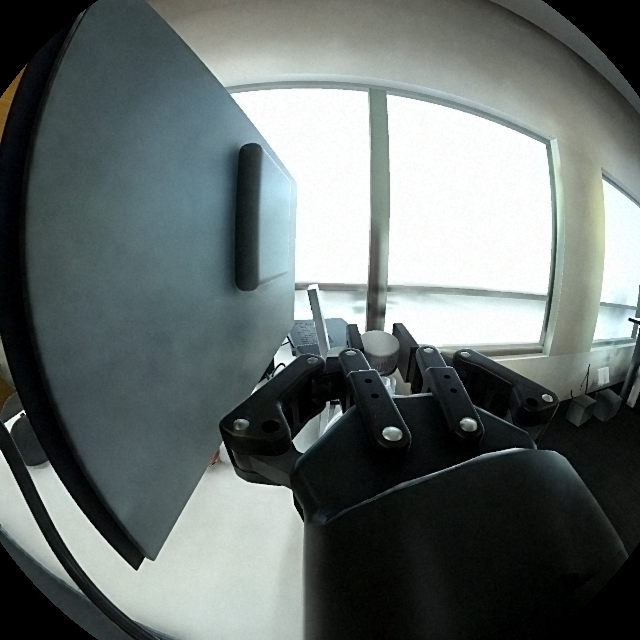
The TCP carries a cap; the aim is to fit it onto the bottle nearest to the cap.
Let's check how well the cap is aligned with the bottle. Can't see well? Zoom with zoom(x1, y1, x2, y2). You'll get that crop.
zoom(320, 320, 420, 420)
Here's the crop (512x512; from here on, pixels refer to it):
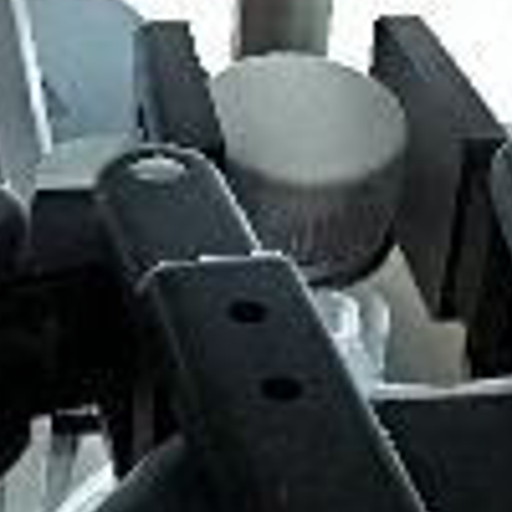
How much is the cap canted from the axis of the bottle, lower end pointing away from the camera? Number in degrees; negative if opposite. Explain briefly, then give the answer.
If it were straight, the cap would be seen about 67° from end-on
It's seen about 50° from end-on
Its upper end leans 67 - 50 = 17° toward the camera, so its lower end points away from the camera
Answer: 17
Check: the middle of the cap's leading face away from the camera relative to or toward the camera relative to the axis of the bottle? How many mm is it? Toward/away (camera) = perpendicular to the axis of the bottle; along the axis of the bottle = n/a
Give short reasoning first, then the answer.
Lower end at (286, 219), bottle at (276, 310)
Gap along the axis ≈ 9.9 mm
Pushed straight on, it lands at (278, 292)
Its miss has a component of 17.5 px away from the camera
Scale that way ≈ 3.55 px/mm
Offset = 17.5 / 3.55 = 4.9 mm
Answer: 4.9 mm away
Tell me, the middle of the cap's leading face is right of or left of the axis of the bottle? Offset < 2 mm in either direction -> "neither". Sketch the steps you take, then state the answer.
Lower end at (286, 219), bottle at (276, 310)
Gap along the axis ≈ 9.9 mm
Pushed straight on, it lands at (278, 292)
Its miss has a component of 0.4 px right
Scale that way ≈ 8.1 px/mm
Offset = 0.4 / 8.1 = 0.0 mm
Answer: neither
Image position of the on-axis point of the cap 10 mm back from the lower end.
(295, 155)
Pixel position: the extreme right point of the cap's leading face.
(397, 232)
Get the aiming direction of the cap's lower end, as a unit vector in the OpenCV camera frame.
[0.01, 0.85, 0.53]
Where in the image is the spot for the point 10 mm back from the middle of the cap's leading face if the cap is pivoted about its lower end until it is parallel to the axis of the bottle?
(293, 142)
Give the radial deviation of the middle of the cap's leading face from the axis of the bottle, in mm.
4.9
